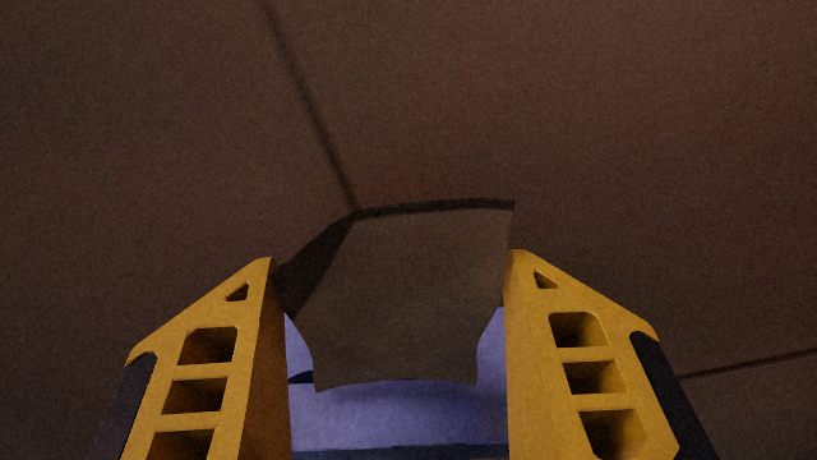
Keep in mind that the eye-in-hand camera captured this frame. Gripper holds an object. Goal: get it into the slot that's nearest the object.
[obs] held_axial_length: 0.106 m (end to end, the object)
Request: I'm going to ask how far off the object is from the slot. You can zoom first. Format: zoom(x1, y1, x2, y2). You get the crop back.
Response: zoom(190, 110, 520, 440)
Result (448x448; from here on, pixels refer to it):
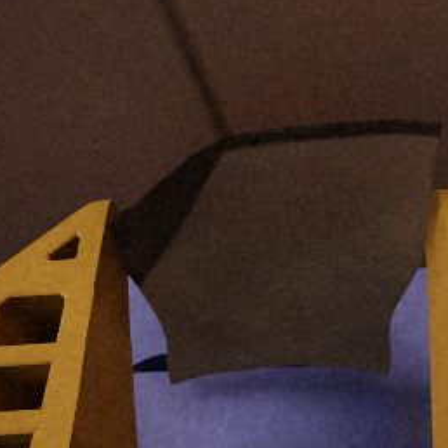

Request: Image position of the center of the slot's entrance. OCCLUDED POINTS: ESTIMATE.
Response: (241, 357)

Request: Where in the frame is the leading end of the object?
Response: (279, 372)

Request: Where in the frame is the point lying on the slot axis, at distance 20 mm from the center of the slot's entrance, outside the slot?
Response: (240, 328)

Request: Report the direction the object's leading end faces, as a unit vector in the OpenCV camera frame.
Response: [-0.03, 0.57, 0.82]

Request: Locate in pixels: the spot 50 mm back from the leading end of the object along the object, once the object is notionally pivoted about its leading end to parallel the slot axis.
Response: (285, 288)

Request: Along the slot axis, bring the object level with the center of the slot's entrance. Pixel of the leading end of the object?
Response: (279, 379)

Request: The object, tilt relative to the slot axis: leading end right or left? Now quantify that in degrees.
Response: Right, 0.7°

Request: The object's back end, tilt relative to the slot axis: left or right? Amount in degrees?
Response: Left, 0.7°

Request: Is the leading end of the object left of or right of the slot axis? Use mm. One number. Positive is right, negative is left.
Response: 10.2

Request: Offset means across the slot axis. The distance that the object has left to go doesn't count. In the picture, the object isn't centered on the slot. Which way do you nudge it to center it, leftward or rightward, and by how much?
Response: Leftward, 10.2 mm

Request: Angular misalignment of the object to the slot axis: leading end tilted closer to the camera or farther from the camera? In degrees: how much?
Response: Farther, 0.2°

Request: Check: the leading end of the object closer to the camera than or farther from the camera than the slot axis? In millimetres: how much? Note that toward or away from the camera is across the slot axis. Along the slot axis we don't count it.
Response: Closer, 6.3 mm
